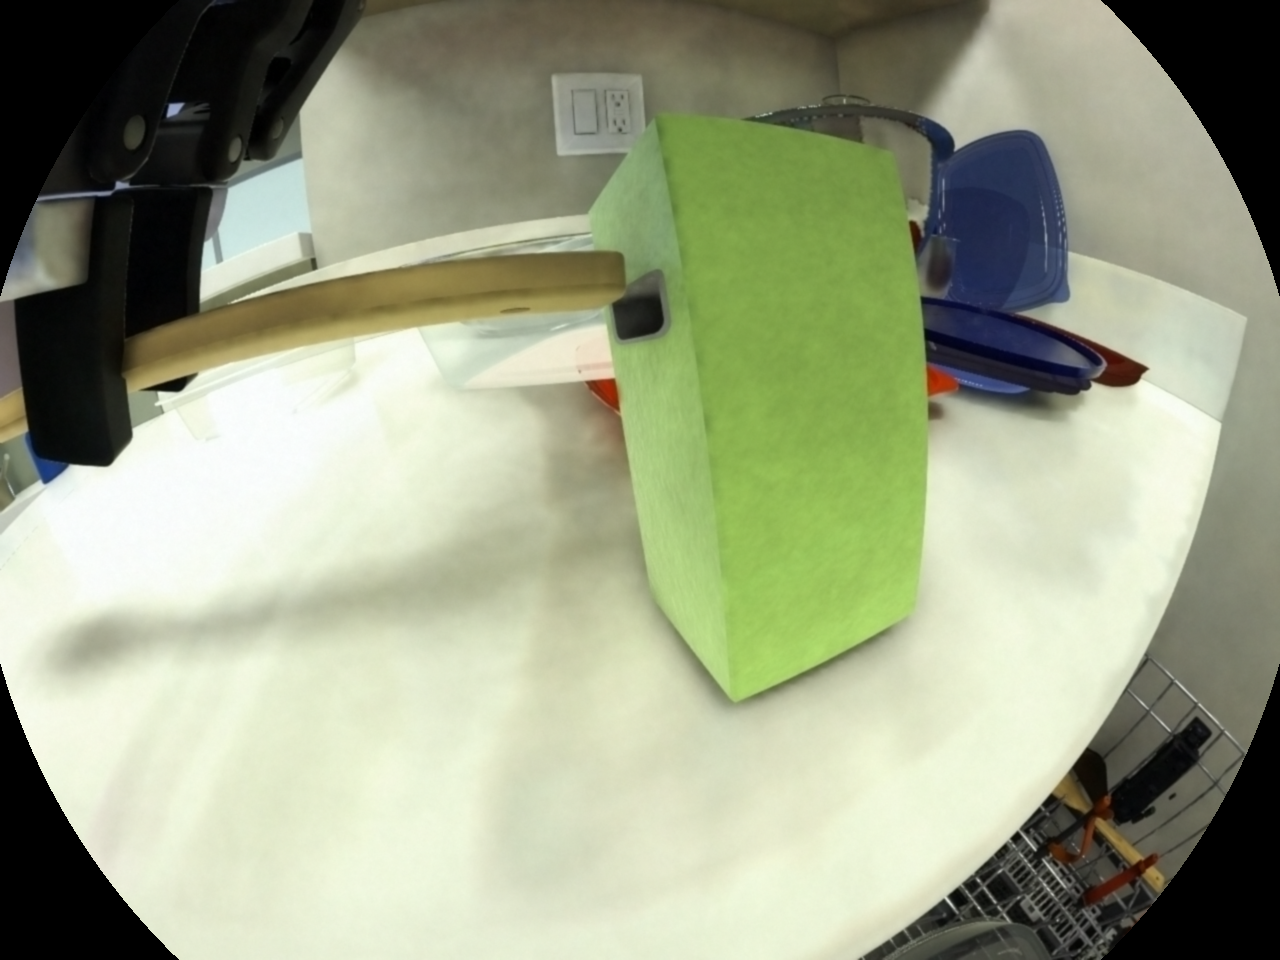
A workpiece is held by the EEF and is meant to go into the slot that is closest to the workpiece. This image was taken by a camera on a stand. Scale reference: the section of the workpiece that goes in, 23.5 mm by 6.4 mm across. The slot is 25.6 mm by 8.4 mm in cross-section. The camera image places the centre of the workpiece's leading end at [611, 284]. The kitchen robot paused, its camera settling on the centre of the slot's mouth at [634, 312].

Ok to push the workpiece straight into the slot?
Not yet. Swing the workpiece's back end 6° toward the bottom of the picture and 3° further from the camera, pivoting on its leading end. Move the workpiece 5 mm toward the bottom of the picture and 4 mm further from the camera. Then guide it straight in.
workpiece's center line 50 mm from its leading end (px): [285, 320]
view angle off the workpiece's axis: 72°
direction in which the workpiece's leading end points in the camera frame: [0.93, -0.15, 0.34]
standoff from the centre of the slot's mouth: 4 mm
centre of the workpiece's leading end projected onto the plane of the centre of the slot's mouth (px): [637, 281]
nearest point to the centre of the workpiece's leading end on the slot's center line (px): [608, 316]
